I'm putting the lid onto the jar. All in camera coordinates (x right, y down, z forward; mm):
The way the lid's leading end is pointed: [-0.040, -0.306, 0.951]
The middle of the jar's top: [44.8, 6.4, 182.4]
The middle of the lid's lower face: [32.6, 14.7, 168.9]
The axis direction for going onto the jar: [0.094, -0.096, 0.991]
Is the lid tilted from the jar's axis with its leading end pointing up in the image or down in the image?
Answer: Up

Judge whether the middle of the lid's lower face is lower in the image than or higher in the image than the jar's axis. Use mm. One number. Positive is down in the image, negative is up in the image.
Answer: 7.0

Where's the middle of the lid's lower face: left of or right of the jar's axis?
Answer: Left

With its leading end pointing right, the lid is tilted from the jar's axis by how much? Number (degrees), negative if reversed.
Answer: -8
